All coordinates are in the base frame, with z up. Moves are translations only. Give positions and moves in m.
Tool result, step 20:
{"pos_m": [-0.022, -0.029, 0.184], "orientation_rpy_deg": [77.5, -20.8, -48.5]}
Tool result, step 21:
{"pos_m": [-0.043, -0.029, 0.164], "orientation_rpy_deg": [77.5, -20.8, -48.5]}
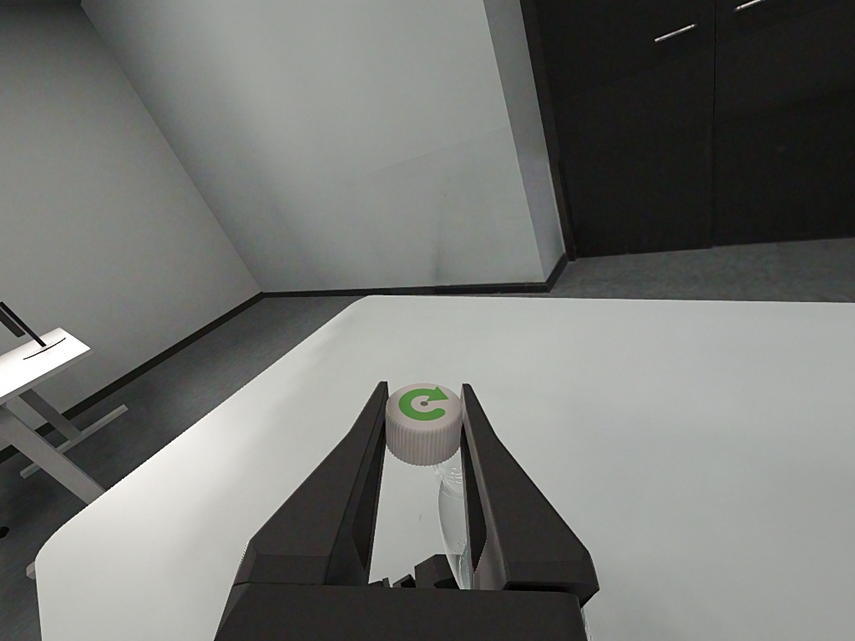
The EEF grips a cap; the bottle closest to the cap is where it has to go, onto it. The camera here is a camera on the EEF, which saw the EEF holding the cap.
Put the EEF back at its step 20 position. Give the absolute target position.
[-0.022, -0.029, 0.184]
